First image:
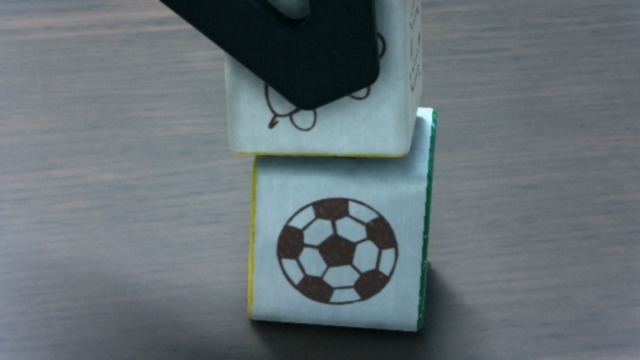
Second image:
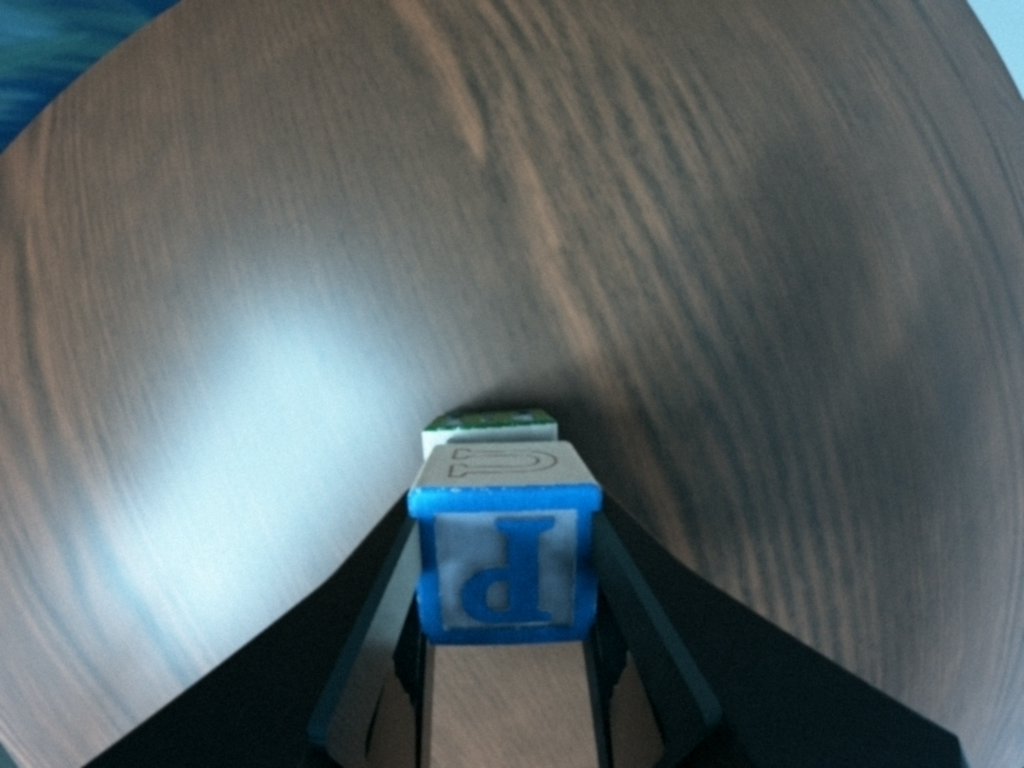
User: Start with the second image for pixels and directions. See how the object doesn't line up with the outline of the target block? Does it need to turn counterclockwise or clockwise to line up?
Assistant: counterclockwise

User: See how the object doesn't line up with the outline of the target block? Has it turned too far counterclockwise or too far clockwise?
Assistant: clockwise

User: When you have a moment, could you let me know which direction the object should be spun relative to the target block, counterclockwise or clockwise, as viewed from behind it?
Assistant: Counterclockwise

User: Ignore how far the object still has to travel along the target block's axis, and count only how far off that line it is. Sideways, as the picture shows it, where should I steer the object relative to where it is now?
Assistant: Further left

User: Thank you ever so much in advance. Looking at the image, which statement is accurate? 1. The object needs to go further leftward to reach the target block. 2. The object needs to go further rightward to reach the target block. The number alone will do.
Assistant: 1

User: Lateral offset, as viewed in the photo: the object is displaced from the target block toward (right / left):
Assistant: Right

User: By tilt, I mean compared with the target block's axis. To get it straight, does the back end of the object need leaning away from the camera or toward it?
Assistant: Toward the camera

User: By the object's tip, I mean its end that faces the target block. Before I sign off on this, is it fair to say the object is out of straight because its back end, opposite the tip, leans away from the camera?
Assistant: Yes

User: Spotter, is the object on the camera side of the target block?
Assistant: No
